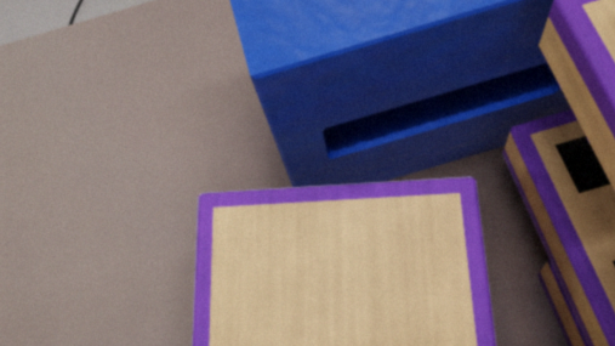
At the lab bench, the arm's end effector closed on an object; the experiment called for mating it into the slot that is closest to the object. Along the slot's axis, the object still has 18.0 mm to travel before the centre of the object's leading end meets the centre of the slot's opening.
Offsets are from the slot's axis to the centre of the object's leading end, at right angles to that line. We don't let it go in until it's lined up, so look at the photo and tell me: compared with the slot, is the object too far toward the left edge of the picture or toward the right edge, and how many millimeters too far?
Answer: Toward the left edge, 32.5 mm

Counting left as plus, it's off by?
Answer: 32.5 mm

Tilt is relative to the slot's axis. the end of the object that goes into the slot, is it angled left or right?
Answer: right

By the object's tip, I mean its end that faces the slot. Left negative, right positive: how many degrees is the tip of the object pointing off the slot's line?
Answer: 14.3°

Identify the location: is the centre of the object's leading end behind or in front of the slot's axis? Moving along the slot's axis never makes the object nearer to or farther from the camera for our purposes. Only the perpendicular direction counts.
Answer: in front

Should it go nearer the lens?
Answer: No

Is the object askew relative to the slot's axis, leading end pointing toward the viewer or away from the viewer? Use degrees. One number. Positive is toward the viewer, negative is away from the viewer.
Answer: 2.0

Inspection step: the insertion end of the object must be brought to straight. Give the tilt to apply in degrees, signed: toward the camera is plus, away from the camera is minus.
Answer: -2.0°
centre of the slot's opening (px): [445, 109]
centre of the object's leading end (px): [336, 194]
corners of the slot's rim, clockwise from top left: [322, 129], [573, 54], [557, 92], [329, 159]
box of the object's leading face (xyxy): [196, 174, 476, 211]
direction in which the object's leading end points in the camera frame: [-0.03, -0.94, 0.35]
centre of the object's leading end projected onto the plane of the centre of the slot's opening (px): [316, 130]
